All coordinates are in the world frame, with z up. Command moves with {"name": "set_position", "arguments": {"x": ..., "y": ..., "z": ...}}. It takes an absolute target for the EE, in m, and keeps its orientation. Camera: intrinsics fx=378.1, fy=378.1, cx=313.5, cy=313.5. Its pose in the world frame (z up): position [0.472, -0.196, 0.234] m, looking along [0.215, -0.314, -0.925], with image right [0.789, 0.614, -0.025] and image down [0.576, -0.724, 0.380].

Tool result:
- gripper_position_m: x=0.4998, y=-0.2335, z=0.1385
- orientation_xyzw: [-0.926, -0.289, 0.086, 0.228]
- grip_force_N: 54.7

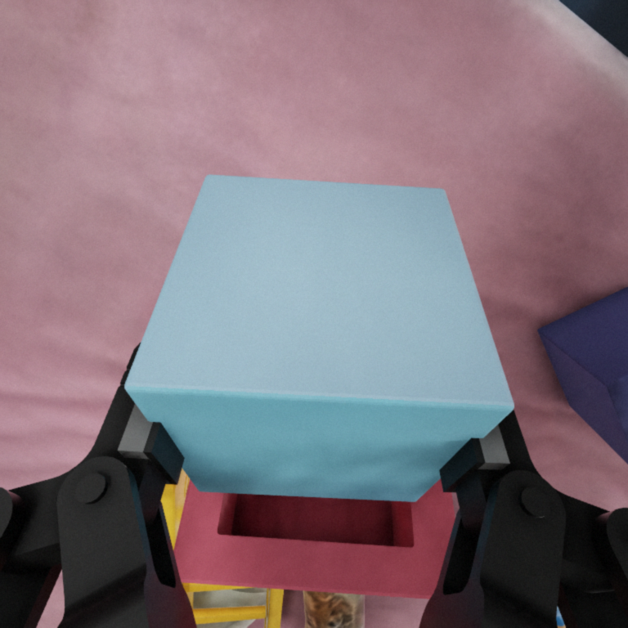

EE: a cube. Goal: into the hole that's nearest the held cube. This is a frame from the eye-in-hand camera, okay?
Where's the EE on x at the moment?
0.4998 m
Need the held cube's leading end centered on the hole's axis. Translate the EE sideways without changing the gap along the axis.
{"name": "set_position", "arguments": {"x": 0.5064, "y": -0.2344, "z": 0.1454}}
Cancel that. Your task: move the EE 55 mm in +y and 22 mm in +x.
{"name": "set_position", "arguments": {"x": 0.5218, "y": -0.1785, "z": 0.1385}}
